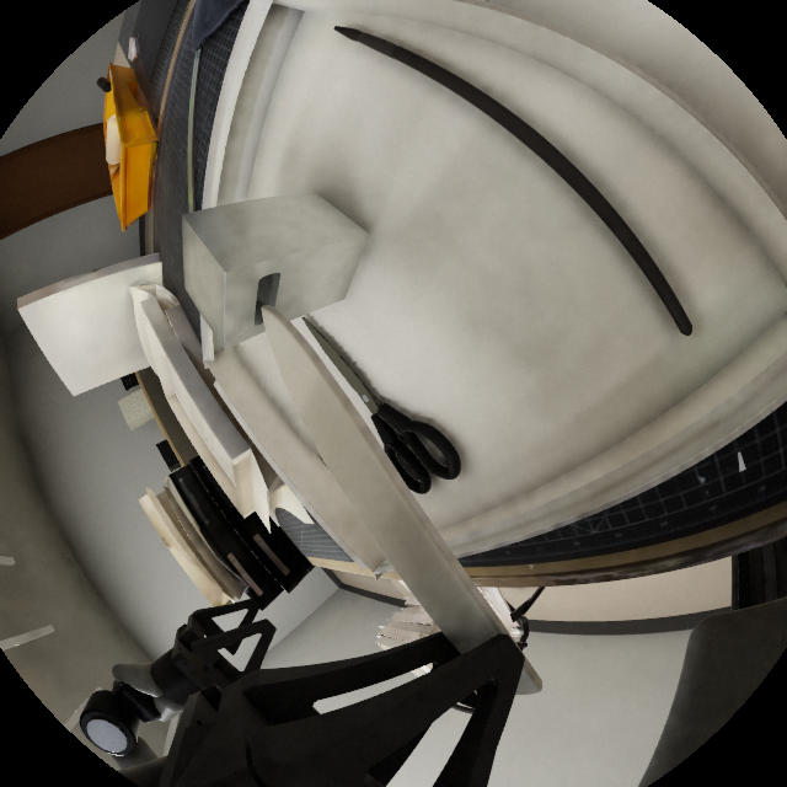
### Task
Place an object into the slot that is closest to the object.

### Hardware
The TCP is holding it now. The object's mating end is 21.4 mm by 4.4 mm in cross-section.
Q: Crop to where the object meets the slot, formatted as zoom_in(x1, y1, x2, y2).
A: zoom_in(180, 240, 460, 520)
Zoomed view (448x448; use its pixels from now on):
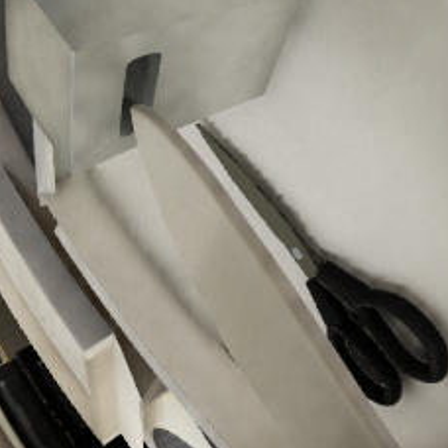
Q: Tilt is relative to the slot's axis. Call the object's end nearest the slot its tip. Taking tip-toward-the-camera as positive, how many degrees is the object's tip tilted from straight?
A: -2 degrees
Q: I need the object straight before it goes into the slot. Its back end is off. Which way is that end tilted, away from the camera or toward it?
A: Toward the camera.
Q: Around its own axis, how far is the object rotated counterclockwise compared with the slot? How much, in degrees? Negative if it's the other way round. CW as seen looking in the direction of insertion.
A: -15
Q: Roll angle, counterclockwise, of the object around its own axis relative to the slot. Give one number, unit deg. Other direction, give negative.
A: -15
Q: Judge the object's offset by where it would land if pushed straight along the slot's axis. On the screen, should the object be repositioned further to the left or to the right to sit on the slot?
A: It should be repositioned further to the right.
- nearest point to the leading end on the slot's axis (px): [145, 103]
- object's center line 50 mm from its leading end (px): [230, 274]
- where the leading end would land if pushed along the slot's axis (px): [130, 97]
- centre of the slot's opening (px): [138, 96]
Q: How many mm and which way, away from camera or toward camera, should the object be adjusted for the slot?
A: 2.0 mm away from the camera.
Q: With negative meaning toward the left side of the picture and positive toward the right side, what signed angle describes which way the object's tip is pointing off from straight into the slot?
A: +10°
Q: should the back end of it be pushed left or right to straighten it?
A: right
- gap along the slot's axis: 3.1 mm
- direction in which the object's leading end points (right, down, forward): [-0.54, -0.81, 0.21]
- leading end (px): [136, 105]
